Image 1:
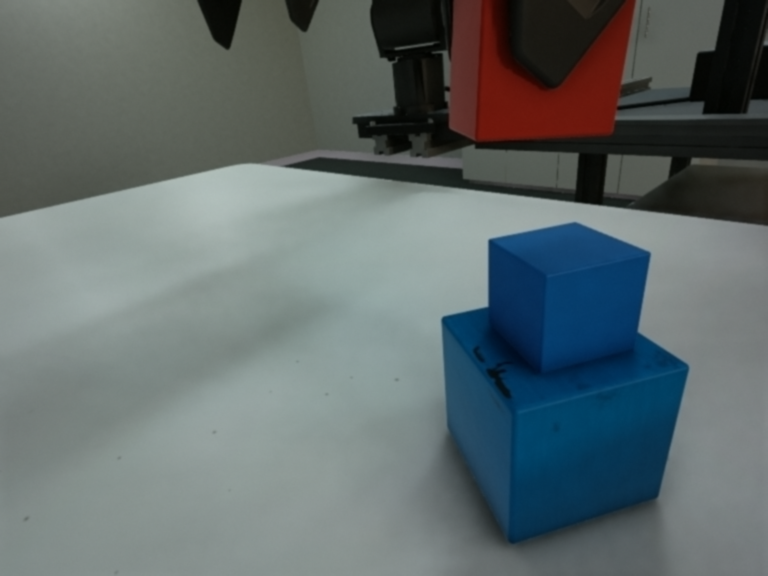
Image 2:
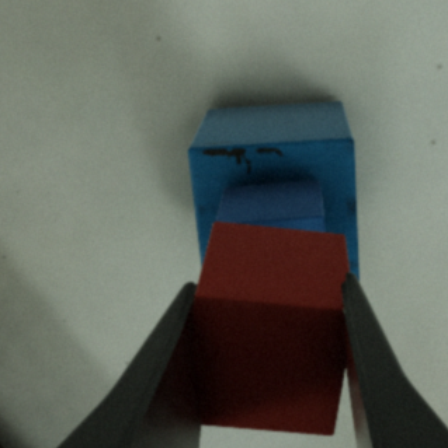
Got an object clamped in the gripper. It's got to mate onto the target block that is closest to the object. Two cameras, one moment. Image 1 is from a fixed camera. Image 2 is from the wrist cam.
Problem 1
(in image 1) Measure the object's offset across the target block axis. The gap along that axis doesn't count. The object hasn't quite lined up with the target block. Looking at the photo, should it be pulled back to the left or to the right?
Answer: It should be pulled back to the right.
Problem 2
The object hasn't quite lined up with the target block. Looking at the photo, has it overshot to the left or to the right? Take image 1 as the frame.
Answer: It has overshot to the left.
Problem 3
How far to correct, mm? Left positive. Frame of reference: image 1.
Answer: -11.2 mm
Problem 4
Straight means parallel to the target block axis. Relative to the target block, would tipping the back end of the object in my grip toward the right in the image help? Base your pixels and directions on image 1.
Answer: No
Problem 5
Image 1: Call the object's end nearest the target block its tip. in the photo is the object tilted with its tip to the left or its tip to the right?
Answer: left
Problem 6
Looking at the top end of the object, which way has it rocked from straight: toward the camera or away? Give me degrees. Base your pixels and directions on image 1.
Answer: Away from the camera, 2°
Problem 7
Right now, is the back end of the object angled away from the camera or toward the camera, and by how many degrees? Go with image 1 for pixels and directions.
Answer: Away from the camera, 2 degrees
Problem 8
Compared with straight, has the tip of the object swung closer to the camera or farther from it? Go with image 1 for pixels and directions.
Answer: closer
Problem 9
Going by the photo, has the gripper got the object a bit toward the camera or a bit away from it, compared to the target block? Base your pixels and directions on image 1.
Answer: A bit toward the camera, 5.2 mm.
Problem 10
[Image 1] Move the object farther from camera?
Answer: Yes
